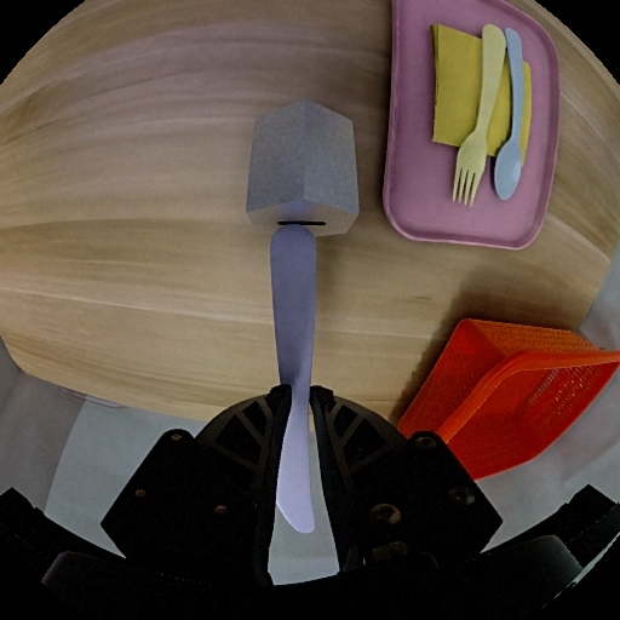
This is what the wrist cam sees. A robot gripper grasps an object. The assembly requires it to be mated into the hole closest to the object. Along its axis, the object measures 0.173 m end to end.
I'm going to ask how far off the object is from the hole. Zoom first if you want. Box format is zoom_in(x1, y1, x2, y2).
zoom_in(150, 180, 400, 430)
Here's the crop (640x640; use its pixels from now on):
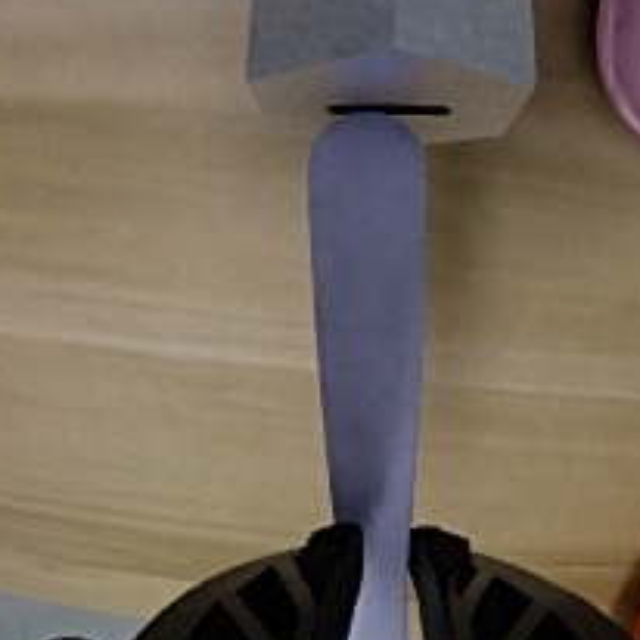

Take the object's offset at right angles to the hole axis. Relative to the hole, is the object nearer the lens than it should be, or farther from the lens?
Nearer

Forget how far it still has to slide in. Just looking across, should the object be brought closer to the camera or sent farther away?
farther away

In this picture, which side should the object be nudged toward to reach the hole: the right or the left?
It should be nudged toward the right.

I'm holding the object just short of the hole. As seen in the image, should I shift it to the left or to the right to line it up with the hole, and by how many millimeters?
To the right, 3 mm

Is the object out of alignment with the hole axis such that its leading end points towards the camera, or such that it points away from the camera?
Towards

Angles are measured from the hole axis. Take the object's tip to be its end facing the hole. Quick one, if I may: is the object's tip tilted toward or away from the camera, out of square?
Toward
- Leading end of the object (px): [369, 112]
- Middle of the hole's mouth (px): [389, 109]
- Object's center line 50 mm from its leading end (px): [364, 408]
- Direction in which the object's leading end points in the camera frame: [0.01, -1.00, -0.06]
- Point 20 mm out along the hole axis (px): [388, 220]
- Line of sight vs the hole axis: 70 degrees
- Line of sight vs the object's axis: 75 degrees
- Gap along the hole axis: 2 mm
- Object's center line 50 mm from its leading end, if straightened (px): [366, 411]
